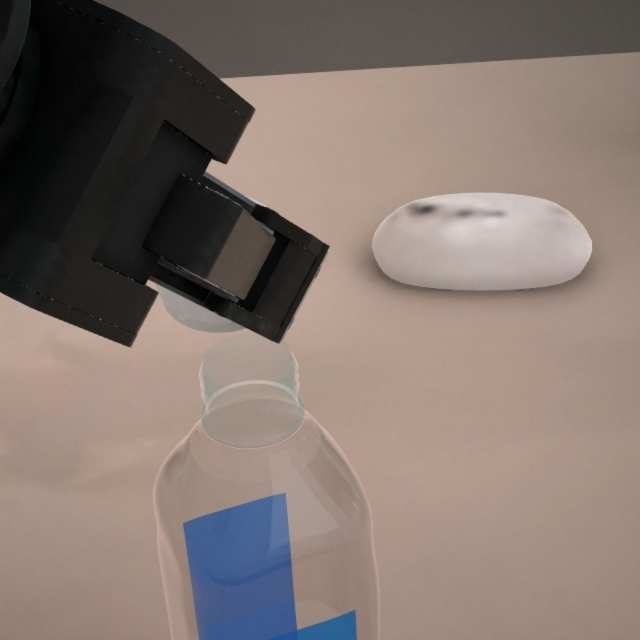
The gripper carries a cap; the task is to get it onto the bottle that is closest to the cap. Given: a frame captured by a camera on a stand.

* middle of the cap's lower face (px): [216, 298]
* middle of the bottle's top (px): [248, 366]
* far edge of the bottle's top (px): [245, 338]
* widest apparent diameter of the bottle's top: 99 px
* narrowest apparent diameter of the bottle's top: 58 px
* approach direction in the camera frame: [0.04, 0.82, 0.57]
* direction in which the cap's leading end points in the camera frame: [-0.08, 0.78, 0.63]
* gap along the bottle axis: 18 mm
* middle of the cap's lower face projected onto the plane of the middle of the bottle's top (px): [222, 354]
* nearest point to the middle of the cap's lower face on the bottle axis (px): [243, 310]
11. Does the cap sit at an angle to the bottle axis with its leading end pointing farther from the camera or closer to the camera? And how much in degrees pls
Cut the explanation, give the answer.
farther, 5°
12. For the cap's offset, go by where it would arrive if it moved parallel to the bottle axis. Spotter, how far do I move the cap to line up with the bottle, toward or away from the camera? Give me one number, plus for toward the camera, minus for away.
+7 mm
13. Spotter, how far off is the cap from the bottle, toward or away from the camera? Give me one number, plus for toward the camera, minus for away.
-7 mm
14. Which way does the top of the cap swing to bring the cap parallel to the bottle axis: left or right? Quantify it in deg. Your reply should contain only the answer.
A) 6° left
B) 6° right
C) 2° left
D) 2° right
A
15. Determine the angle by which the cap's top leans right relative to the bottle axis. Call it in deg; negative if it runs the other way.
6
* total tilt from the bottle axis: 8°
